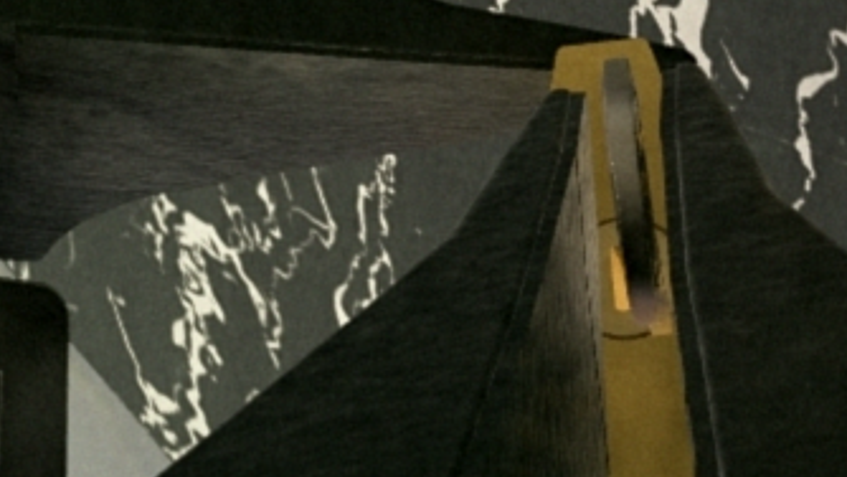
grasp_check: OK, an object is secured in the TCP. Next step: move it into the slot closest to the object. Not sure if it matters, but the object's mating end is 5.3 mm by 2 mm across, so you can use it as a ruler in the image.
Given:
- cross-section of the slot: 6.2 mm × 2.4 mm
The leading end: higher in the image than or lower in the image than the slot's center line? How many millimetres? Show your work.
Leading end at (660, 318), slot at (625, 277)
Gap along the axis ≈ 10.8 mm
Pushed straight in, it lands at (667, 338)
Its miss has a component of 61.8 px down in the image
Scale that way ≈ 10.56 px/mm
Offset = 61.8 / 10.56 = 5.9 mm
Final answer: lower, 5.9 mm

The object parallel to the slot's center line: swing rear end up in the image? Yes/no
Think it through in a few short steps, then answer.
Leading end at (660, 318)
30 mm back along its center line: (635, 208)
If it were straight, that would be at (636, 246)
The difference has a component of 38.2 px up in the image
At about 13.33 px/mm, that's 38.2 / 13.33 = 2.9 mm
Its rear end leans asin(2.9 / 30) = 6° that way, so its leading end points down in the image
Final answer: no

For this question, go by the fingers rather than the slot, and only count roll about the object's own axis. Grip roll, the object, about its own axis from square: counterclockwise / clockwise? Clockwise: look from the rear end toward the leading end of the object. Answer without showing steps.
counterclockwise

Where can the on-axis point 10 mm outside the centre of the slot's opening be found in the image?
(616, 255)

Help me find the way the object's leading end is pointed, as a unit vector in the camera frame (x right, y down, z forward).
[0.02, 0.39, 0.92]

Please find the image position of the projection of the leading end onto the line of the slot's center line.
(615, 253)

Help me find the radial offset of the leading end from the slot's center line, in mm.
7.1 mm

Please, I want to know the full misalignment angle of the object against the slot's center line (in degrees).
5 deg
